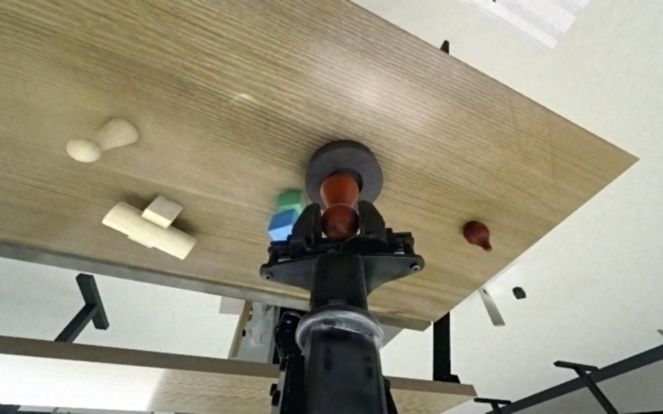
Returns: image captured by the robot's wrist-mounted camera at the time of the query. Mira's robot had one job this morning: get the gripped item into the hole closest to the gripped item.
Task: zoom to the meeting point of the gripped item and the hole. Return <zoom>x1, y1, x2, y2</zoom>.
<zoom>260, 140, 410, 290</zoom>
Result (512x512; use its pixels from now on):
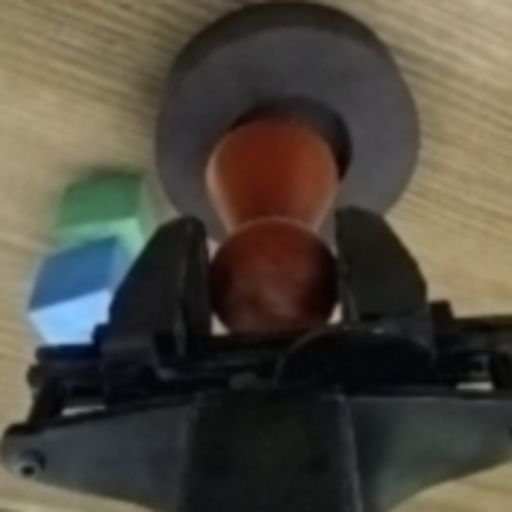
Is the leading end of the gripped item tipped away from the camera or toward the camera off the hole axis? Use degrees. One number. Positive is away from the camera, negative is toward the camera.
6
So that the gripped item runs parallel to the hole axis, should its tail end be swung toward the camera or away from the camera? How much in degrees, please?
6° away
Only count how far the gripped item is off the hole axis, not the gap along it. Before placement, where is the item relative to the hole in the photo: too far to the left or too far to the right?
It's too far to the left.
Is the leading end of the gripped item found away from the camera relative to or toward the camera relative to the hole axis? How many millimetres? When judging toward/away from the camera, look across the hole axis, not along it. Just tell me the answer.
4.9 mm toward
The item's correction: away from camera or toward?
Away from the camera.
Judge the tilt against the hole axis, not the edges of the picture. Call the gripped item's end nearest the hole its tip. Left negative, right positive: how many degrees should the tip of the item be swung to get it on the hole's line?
-3°
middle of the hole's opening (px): [287, 154]
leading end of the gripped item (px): [271, 178]
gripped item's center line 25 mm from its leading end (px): [272, 218]
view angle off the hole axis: 31°
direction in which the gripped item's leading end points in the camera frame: [0.02, -0.51, 0.86]
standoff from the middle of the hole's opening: 20.5 mm
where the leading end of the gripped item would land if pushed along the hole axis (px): [267, 144]
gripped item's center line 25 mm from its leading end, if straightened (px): [277, 226]
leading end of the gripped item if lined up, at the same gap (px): [293, 188]
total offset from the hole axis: 7.8 mm
